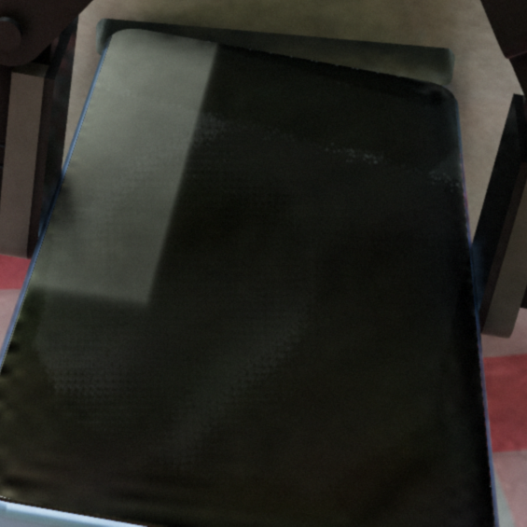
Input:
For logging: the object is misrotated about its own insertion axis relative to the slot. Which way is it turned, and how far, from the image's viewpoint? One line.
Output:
clockwise 6 degrees
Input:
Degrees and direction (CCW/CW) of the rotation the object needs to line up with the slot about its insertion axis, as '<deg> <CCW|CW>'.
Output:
6 CCW
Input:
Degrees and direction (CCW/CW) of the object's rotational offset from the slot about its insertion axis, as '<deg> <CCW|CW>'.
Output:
6 CW
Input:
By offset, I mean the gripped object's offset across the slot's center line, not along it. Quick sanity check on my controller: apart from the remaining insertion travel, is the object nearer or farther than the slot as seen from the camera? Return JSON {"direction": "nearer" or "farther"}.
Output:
{"direction": "farther"}
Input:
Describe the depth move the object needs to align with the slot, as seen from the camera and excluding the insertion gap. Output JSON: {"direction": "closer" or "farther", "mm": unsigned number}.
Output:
{"direction": "closer", "mm": 3.1}
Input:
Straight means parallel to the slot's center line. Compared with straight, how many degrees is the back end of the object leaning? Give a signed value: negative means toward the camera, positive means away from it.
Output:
-5°
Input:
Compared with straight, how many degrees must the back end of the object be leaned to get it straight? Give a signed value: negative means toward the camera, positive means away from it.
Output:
+5°
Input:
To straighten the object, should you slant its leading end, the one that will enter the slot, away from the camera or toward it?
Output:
toward
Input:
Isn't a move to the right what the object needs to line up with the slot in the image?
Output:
No
